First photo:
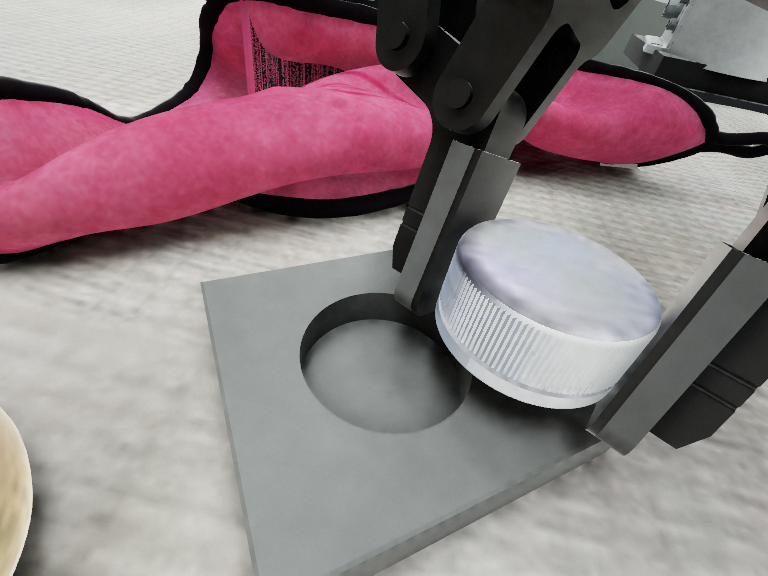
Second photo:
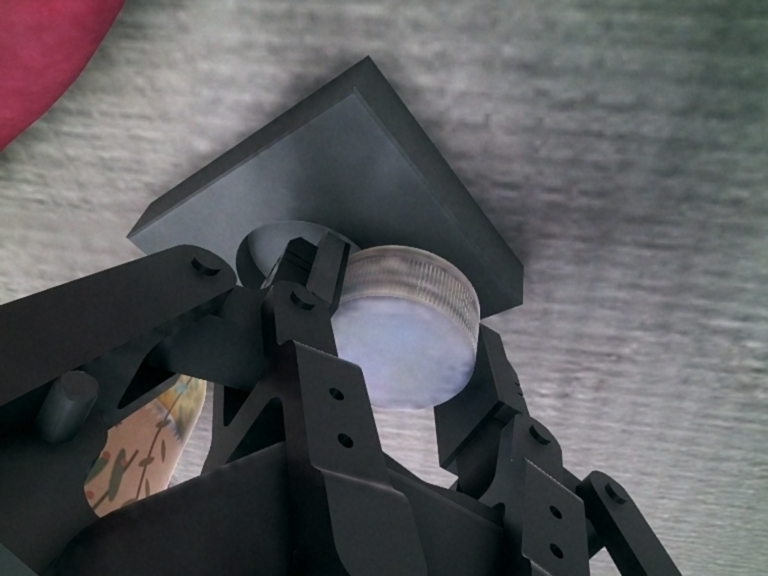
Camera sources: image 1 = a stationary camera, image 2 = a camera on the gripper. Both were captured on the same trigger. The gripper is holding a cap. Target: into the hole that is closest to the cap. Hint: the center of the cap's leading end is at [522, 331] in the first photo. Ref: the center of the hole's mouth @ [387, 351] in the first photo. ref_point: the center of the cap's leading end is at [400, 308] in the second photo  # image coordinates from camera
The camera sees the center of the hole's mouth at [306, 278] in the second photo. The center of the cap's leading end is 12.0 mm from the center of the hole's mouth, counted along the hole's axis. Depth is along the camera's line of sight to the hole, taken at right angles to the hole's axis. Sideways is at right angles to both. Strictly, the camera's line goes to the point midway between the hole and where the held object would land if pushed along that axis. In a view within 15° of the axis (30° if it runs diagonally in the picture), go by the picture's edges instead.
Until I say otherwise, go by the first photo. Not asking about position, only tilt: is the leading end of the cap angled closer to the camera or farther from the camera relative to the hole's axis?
Closer

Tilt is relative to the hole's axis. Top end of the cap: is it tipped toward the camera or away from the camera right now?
away

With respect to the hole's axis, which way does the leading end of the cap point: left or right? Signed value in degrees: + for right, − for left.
0

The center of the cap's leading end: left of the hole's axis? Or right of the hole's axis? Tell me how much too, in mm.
Right, 26.5 mm

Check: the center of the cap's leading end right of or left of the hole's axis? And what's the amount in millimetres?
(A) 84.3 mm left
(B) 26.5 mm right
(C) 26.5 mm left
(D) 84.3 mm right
B
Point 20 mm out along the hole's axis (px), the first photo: [401, 290]
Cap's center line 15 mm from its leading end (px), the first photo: [551, 278]
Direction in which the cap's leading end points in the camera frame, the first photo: [-0.16, 0.77, 0.62]
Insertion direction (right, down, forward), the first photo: [-0.14, 0.73, 0.66]
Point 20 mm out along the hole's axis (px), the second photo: [287, 331]
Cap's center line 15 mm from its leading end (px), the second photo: [392, 350]
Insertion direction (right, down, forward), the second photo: [0.17, -0.68, 0.71]
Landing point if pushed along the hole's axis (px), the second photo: [407, 276]
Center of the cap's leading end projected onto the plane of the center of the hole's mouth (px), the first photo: [504, 364]
